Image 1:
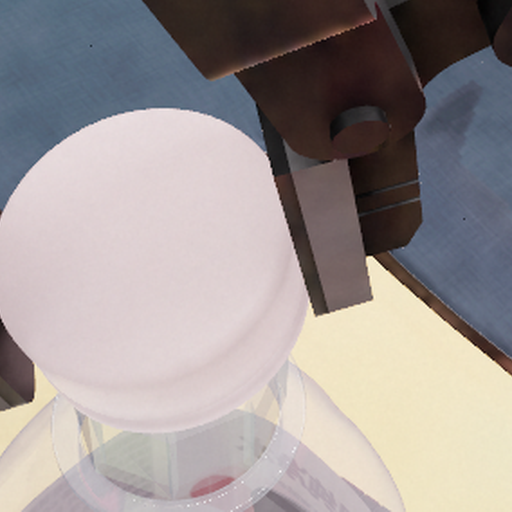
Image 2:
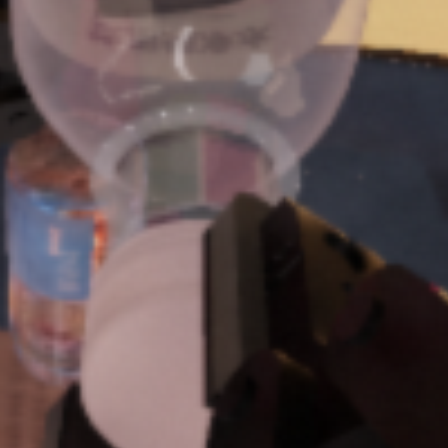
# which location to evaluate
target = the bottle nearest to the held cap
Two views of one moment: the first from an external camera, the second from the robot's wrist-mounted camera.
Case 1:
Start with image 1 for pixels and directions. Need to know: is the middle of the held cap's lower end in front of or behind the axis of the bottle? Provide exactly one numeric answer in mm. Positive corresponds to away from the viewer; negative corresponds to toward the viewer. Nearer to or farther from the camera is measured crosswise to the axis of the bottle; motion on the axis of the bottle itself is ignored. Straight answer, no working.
+0.1
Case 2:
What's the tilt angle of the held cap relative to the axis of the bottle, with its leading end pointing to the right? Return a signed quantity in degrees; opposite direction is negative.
+10.9
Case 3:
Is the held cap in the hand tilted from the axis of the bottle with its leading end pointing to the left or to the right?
Right
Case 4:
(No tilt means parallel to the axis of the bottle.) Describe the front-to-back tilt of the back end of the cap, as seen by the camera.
Leaning toward the camera
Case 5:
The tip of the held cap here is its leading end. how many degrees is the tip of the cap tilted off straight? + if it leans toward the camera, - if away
-12.4°
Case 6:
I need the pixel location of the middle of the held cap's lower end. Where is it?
(173, 294)
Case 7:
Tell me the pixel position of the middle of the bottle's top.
(177, 342)
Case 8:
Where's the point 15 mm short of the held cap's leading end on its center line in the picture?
(143, 242)
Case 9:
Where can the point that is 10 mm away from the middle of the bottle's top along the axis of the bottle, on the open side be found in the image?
(176, 293)
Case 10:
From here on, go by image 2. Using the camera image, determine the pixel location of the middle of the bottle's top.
(198, 260)
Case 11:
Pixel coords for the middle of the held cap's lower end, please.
(201, 314)
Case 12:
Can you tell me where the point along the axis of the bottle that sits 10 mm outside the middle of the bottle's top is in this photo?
(199, 316)
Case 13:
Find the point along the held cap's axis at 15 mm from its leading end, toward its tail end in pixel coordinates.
(200, 383)
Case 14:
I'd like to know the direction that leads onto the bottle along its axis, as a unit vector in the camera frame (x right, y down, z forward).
[0.00, -0.79, 0.61]
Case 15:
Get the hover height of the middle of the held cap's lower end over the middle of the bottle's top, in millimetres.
9.8 mm
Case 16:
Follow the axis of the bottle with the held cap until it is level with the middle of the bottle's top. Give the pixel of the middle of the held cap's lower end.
(200, 259)
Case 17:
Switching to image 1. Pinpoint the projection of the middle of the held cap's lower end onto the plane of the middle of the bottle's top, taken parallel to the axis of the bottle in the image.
(174, 341)
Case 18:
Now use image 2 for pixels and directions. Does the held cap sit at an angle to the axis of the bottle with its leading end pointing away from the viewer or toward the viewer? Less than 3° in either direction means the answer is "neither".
Away
